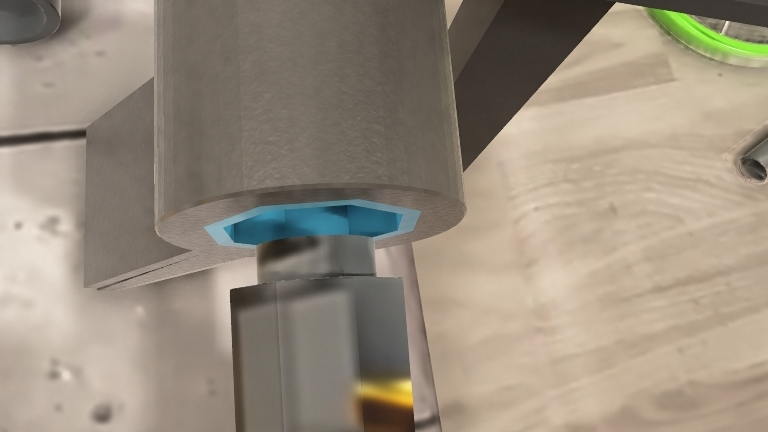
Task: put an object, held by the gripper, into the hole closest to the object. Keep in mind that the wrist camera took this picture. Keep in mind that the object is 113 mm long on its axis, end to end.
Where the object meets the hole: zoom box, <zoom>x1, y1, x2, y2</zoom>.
<zoom>40, 32, 440, 432</zoom>
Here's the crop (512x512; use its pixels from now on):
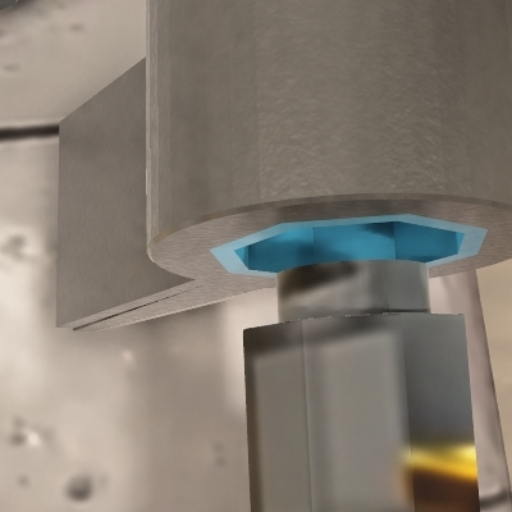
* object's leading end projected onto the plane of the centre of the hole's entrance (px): (351, 252)
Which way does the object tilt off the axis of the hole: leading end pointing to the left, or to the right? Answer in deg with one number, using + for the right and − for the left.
-0.2
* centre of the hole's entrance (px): (351, 252)
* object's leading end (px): (352, 269)
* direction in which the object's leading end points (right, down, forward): [-0.07, -0.99, 0.15]
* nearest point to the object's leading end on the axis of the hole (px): (352, 269)
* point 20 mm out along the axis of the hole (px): (359, 394)
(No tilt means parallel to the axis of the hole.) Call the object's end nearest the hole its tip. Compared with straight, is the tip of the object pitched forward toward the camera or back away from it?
The tip is pitched forward toward the camera.
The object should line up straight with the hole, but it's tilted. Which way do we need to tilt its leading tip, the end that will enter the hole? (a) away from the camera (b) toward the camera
a
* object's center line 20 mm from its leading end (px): (360, 412)
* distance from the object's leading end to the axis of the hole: 0.1 mm
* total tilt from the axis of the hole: 4.8 degrees
